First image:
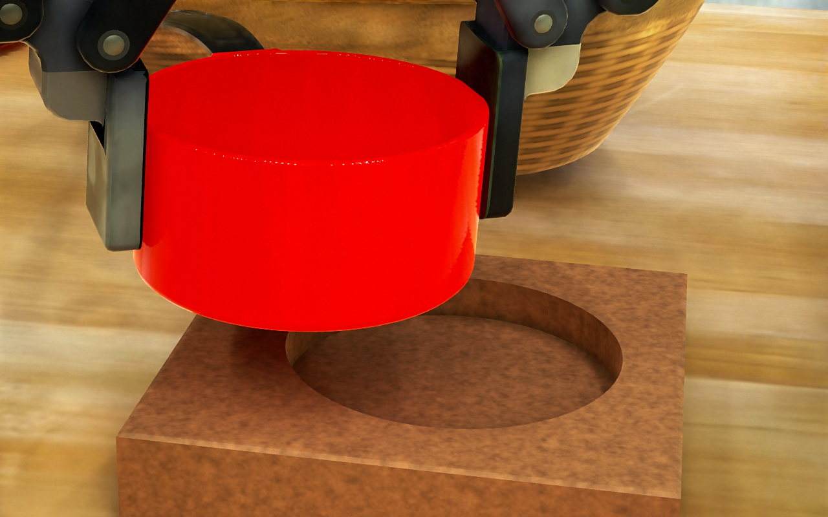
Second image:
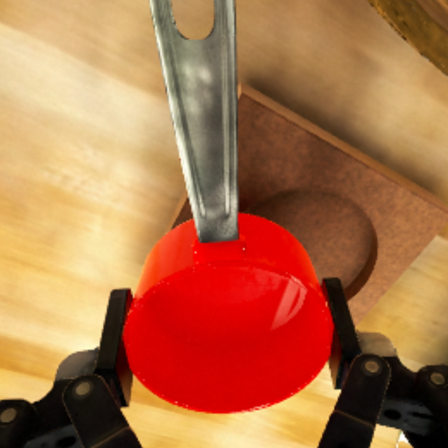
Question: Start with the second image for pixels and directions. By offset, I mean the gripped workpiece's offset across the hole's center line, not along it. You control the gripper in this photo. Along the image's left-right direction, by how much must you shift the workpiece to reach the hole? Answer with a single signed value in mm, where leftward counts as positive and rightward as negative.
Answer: -32.4 mm

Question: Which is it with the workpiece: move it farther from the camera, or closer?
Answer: Move it farther from the camera, 7.3 mm.
